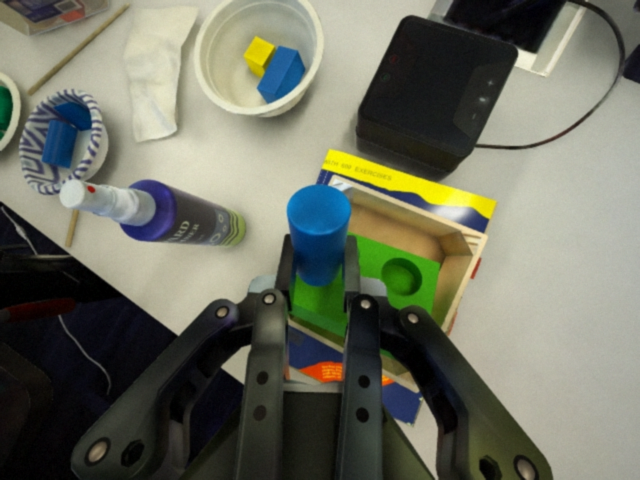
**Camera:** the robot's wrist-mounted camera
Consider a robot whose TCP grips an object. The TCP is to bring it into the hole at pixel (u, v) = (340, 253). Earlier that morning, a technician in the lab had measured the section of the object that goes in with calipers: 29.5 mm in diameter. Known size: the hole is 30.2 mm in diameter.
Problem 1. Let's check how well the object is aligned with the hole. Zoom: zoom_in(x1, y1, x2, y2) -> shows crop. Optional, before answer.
zoom_in(210, 170, 390, 350)
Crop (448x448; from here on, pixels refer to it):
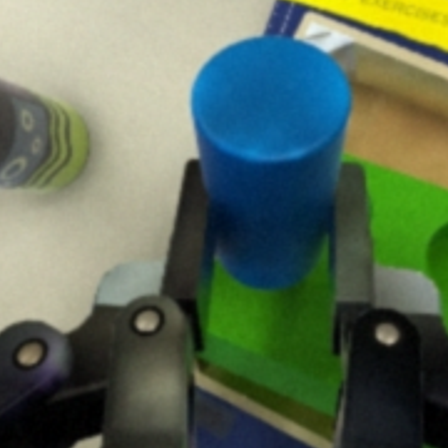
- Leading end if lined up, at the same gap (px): (330, 170)
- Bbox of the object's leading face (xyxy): [214, 190, 325, 291]
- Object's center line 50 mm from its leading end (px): (269, 123)
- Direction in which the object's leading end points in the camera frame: [-0.01, 0.53, 0.85]
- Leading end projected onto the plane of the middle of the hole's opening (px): (270, 271)
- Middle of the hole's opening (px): (325, 207)

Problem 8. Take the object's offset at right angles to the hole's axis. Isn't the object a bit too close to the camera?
Yes

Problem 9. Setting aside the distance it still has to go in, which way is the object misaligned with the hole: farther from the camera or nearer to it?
Nearer
